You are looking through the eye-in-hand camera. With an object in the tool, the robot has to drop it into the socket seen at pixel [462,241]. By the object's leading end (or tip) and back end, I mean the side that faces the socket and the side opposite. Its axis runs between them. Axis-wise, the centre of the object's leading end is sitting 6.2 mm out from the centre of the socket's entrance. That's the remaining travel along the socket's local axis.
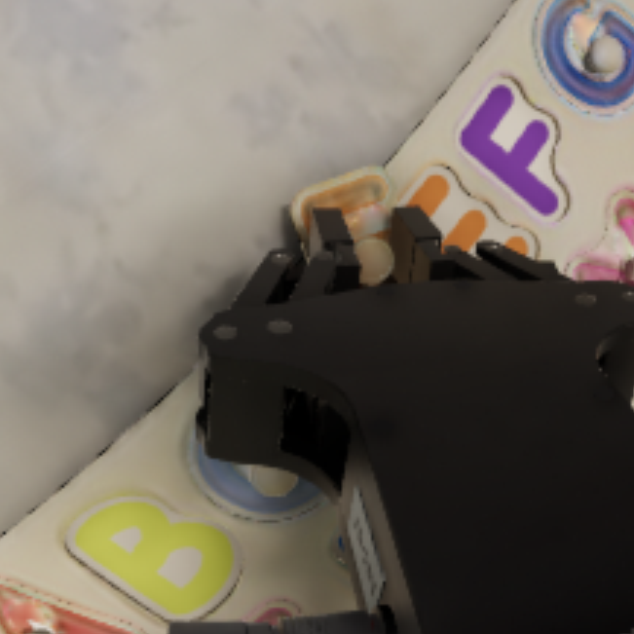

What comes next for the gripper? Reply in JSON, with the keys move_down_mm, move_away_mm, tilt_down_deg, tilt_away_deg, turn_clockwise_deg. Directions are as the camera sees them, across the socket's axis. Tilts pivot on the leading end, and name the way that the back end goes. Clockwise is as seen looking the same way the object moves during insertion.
{"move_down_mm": -0.5, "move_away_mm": 31.1, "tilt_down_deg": 4, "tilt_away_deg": 1, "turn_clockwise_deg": -30}
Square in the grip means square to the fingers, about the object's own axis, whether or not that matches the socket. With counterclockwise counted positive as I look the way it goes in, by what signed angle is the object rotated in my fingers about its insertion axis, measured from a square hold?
20°
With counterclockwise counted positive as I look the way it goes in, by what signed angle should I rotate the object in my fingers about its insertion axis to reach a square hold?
-20°
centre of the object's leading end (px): [364, 253]
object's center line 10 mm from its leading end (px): [373, 249]
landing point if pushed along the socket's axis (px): [359, 253]
